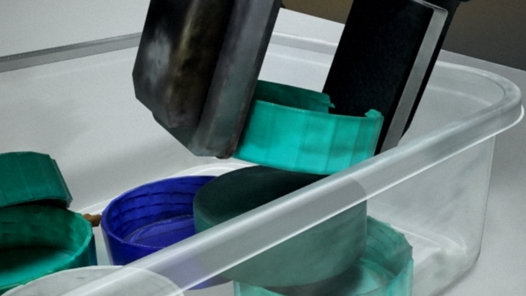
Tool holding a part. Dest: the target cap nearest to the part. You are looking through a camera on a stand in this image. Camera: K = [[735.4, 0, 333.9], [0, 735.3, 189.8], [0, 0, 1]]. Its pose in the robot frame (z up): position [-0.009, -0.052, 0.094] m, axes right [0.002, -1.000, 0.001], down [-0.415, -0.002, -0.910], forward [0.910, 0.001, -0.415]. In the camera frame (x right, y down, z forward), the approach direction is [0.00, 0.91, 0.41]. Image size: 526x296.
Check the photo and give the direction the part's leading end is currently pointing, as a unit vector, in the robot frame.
[-0.19, 0.20, -0.96]

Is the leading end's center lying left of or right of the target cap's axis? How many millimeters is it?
0.4 mm left

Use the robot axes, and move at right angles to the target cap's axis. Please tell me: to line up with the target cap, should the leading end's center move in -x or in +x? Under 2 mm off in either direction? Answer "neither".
neither

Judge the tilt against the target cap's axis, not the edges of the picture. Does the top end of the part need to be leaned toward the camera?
Yes

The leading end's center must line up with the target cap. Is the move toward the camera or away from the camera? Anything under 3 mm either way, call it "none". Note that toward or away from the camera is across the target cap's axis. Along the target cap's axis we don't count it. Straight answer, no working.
none

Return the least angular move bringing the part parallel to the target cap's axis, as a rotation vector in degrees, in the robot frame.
[-12, -11, 0]
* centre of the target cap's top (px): [280, 196]
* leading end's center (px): [277, 150]
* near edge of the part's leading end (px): [282, 171]
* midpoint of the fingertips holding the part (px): [274, 143]
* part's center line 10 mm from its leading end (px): [286, 104]
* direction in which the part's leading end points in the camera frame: [-0.20, 0.95, 0.22]
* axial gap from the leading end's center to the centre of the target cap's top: 10.7 mm
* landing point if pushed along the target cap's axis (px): [278, 196]
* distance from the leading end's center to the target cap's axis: 0.4 mm
